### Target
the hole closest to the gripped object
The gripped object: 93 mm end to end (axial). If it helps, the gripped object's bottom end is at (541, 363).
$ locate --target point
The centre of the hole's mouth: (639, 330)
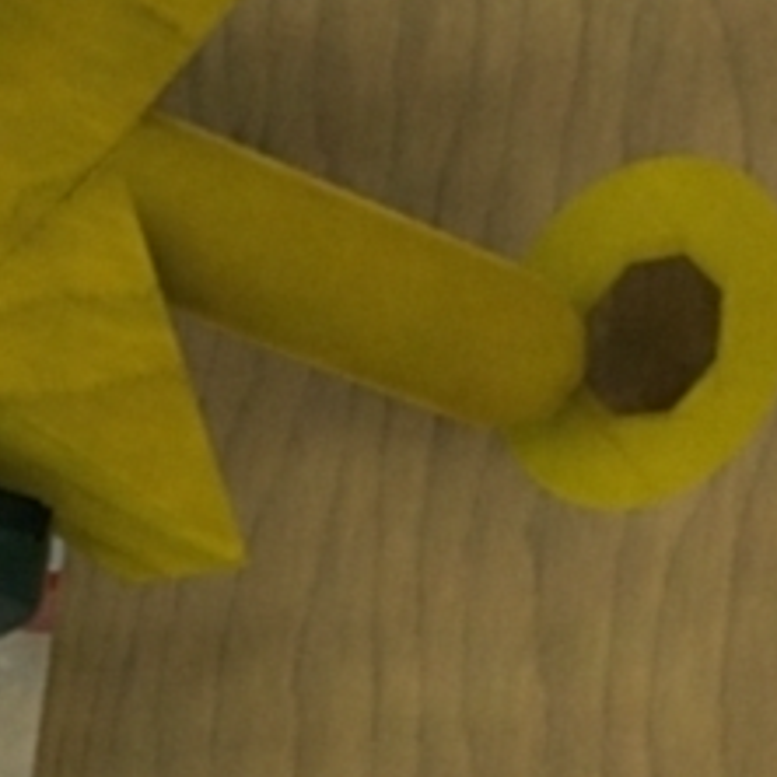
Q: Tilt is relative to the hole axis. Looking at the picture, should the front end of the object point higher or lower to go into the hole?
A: lower
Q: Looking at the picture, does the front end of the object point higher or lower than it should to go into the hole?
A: higher
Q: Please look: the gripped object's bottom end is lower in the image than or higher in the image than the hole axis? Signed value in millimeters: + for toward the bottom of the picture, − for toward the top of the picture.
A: 4.7
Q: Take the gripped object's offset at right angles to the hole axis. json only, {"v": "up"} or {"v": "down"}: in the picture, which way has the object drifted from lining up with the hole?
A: {"v": "down"}
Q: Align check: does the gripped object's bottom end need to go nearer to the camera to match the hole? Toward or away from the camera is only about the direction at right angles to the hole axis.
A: Yes
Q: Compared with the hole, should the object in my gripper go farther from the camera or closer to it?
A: It should go closer to the camera.
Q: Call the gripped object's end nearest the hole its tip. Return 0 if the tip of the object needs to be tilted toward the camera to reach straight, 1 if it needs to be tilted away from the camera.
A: 1
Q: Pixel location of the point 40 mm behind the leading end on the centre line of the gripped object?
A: (68, 173)
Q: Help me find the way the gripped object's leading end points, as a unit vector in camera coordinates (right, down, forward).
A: [0.81, 0.28, 0.52]
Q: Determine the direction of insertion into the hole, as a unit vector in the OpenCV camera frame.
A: [0.76, 0.29, 0.58]
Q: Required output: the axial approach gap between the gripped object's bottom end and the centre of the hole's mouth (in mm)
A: 2.2 mm
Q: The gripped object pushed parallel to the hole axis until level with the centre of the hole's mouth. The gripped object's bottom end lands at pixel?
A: (562, 373)
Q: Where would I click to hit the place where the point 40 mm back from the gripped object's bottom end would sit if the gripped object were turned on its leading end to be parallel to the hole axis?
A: (103, 163)
